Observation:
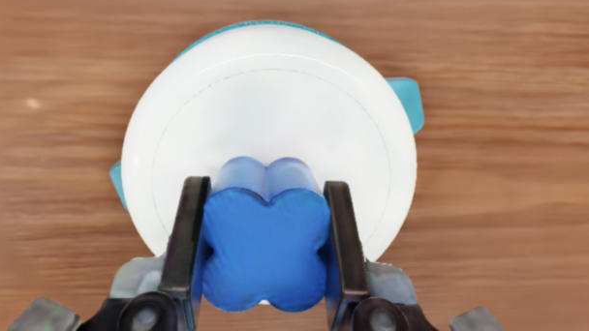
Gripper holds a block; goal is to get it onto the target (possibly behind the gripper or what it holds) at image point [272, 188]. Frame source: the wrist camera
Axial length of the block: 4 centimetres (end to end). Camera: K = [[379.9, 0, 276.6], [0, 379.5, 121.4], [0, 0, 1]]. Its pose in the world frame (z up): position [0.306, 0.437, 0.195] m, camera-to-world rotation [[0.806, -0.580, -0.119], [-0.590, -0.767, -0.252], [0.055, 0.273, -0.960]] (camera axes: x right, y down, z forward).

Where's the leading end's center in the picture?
(265, 203)
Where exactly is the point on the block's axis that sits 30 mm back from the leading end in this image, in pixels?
(265, 236)
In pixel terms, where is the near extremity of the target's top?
(262, 44)
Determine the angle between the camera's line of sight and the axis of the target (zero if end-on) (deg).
26°
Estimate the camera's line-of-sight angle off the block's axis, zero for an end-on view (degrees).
19°
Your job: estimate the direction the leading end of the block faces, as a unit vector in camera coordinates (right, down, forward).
[-0.04, -0.13, 0.99]
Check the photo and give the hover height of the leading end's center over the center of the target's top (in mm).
3.3 mm
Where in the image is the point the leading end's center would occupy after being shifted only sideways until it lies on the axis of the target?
(272, 191)
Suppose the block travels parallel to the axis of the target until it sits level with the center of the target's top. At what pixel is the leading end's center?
(264, 199)
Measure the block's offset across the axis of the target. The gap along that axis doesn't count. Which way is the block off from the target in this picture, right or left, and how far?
Left, 3.1 mm
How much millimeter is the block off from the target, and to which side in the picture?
3.1 mm to the left
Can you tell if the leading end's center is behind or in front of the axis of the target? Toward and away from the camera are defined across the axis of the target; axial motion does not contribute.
behind
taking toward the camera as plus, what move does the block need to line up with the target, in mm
+4.5 mm
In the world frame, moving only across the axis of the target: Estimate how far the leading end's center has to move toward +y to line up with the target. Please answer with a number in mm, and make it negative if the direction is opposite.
2.1
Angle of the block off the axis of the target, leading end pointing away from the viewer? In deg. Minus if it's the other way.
9
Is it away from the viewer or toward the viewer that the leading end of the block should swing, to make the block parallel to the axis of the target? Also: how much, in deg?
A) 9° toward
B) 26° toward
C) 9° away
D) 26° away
A
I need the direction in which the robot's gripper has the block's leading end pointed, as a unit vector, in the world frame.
[-0.07, -0.13, -0.99]
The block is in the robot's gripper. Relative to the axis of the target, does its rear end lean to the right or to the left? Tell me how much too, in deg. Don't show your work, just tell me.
0°
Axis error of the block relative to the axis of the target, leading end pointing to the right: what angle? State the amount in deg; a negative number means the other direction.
0
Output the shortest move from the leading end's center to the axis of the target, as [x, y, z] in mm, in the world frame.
[5.1, 2.1, 0.0]
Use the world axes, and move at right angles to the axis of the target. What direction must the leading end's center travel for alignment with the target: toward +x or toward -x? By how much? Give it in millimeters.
+x, 5.1 mm
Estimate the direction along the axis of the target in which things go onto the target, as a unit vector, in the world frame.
[0.00, 0.00, -1.00]
